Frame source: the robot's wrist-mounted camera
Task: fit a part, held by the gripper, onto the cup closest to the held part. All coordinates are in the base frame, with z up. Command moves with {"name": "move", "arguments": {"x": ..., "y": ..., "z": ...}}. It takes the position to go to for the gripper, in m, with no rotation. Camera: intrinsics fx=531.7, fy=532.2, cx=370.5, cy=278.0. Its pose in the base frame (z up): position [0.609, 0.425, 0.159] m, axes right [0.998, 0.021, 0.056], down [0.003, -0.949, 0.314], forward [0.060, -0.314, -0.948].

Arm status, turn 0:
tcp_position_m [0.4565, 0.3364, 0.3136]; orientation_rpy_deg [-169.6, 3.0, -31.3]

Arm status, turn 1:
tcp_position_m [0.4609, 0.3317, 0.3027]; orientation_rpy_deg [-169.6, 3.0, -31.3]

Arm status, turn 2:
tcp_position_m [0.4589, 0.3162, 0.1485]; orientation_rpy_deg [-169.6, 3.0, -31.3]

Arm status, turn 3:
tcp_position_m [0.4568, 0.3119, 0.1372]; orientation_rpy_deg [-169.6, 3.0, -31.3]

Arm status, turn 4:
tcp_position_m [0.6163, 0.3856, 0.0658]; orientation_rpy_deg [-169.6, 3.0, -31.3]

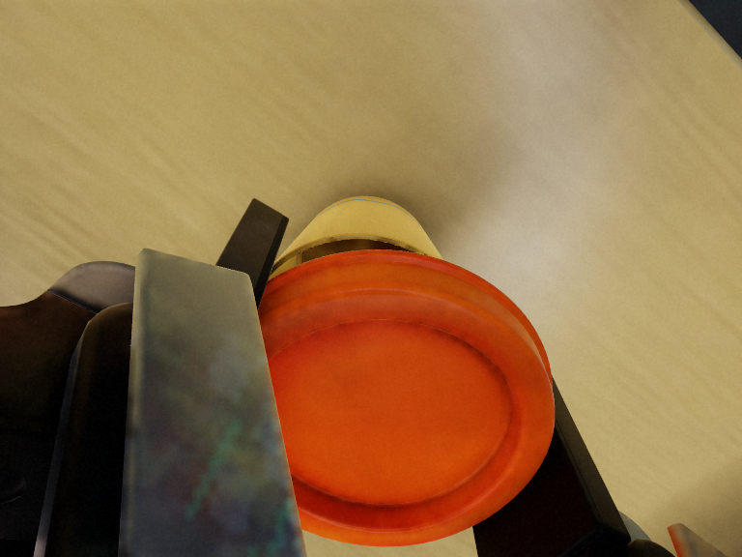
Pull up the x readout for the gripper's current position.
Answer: 0.6163

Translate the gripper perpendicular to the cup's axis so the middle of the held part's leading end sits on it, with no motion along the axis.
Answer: {"name": "move", "arguments": {"x": 0.6143, "y": 0.3855, "z": 0.0658}}

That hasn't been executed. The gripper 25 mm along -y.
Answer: {"name": "move", "arguments": {"x": 0.6163, "y": 0.3606, "z": 0.0658}}
